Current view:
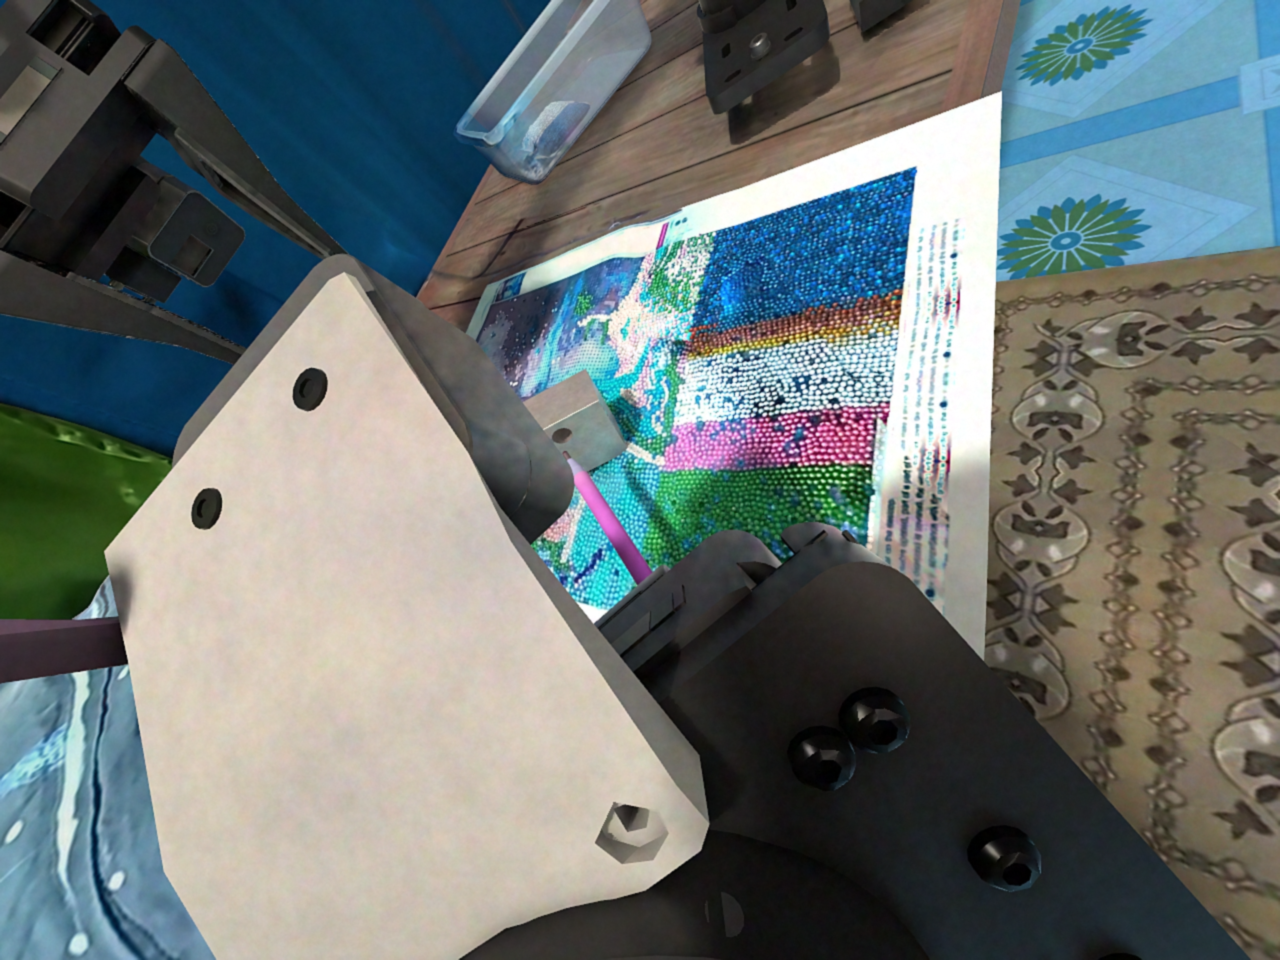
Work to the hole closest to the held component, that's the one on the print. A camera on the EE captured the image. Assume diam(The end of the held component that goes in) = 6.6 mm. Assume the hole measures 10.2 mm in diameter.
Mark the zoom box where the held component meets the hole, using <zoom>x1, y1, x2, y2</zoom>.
<zoom>490, 370, 640, 520</zoom>
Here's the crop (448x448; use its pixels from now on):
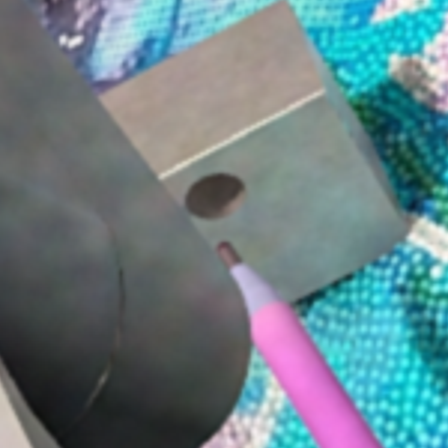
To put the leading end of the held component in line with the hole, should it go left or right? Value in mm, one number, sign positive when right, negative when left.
1.3
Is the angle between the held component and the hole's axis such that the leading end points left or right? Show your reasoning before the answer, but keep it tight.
Leading end at [222, 246]
30 mm back along its center line: [311, 385]
If it were straight, that would be at [271, 401]
The difference has a component of 42.8 px right
At about 7.4 px/mm, that's 42.8 / 7.4 = 5.8 mm
Its tail end leans asin(5.8 / 30) = 11° that way, so its leading end points left
Answer: Left
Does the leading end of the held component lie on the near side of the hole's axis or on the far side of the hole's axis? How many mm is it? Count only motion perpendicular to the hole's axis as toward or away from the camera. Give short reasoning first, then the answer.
Leading end at [222, 246], hole at [216, 196]
Gap along the axis ≈ 18.7 mm
Pushed straight in, it lands at [196, 164]
Its miss has a component of 36.8 px to the near side
Scale that way ≈ 4.54 px/mm
Offset = 36.8 / 4.54 = 8.1 mm
Answer: Near side, 8.1 mm
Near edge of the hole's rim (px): [209, 175]
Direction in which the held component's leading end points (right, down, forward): [-0.50, -0.67, 0.55]
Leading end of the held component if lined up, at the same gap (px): [242, 278]
